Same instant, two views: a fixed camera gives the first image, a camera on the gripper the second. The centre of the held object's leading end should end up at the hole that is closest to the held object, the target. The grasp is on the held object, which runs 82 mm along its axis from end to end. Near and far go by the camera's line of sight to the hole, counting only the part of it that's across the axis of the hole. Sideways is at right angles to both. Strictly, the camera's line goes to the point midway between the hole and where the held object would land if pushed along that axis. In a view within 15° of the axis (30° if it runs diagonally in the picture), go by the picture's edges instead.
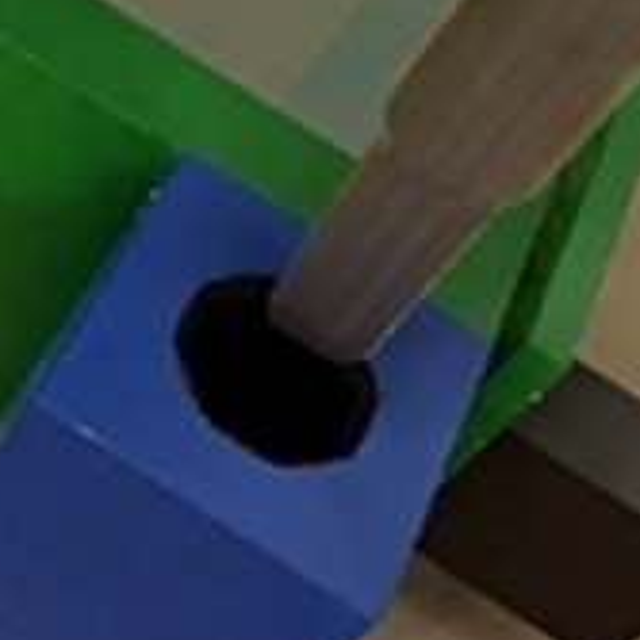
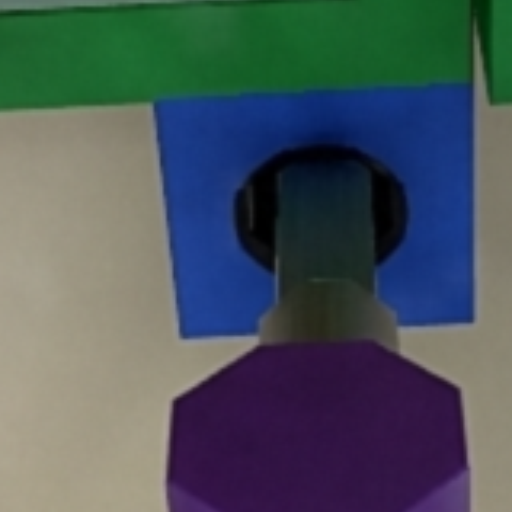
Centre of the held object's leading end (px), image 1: (315, 318)
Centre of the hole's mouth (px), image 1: (277, 367)
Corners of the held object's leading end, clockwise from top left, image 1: (289, 262), (370, 313), (341, 375), (258, 322)
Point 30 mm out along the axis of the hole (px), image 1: (488, 127)
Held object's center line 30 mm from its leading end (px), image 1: (533, 53)
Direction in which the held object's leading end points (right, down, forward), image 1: [-0.31, 0.61, 0.73]
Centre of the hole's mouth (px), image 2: (320, 216)
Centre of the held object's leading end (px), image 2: (325, 188)
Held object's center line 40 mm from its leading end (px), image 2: (332, 488)
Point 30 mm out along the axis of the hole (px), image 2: (330, 444)
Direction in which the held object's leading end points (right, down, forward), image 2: [-0.04, -0.56, 0.83]
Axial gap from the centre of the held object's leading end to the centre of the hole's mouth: 0.0018 m
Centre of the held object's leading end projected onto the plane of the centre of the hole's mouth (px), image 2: (324, 176)
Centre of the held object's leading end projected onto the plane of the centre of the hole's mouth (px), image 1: (304, 330)

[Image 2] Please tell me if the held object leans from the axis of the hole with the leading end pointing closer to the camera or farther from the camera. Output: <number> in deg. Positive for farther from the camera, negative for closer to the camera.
3

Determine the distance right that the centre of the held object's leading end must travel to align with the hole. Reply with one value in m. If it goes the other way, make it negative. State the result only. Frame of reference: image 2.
-0.0005

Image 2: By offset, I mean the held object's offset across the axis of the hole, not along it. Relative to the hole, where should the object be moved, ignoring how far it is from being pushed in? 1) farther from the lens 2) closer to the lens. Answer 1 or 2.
1
